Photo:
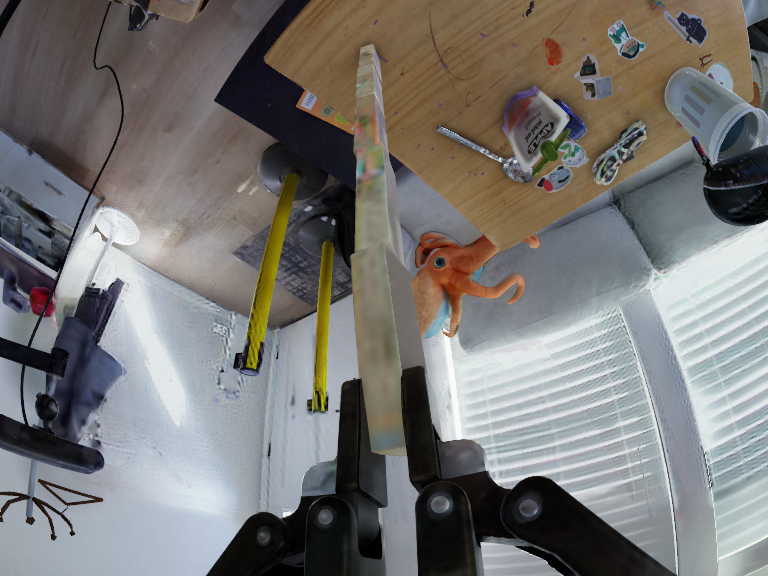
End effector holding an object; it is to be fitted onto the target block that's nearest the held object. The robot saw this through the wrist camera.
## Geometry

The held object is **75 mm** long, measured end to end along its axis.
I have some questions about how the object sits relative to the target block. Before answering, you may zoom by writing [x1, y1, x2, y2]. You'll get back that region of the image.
[230, 170, 550, 490]
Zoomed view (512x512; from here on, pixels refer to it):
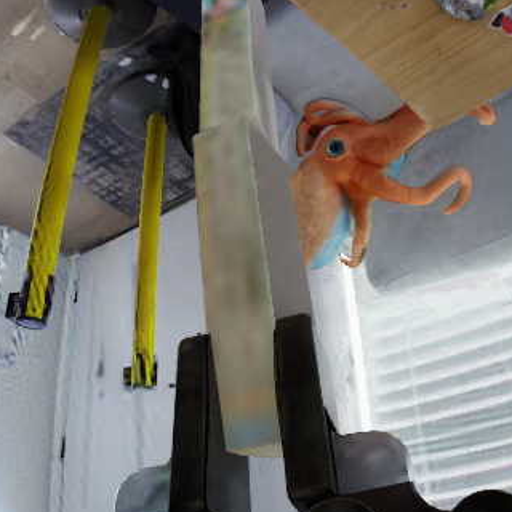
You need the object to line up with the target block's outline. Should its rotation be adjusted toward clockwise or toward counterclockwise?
It should be adjusted toward clockwise.
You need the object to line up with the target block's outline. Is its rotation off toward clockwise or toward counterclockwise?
It's off toward counterclockwise.
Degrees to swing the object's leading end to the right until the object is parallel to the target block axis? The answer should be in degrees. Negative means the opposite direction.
3
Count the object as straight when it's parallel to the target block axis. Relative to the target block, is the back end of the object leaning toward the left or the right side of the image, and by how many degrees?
Toward the right side, 3 degrees
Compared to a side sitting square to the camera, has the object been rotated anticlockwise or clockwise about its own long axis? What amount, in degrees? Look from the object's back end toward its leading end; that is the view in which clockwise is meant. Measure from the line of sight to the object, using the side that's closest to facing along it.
24 degrees anticlockwise
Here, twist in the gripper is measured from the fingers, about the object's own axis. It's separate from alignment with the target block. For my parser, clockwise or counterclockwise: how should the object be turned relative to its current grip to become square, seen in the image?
clockwise
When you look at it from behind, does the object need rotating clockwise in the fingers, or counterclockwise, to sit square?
clockwise
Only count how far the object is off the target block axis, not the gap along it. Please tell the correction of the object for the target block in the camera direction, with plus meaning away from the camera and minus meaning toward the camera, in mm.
+2.1 mm
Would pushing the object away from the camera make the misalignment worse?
No
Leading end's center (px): (241, 150)
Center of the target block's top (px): (242, 152)
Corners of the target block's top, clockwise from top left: (197, 130), (256, 115), (282, 172), (230, 184)
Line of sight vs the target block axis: 51 degrees
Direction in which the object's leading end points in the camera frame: [-0.10, -0.82, 0.57]
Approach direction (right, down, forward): [-0.04, -0.82, 0.57]
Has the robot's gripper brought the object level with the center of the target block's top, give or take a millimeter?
Yes
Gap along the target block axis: 0.09 cm
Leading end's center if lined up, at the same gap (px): (242, 155)
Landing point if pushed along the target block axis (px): (241, 147)
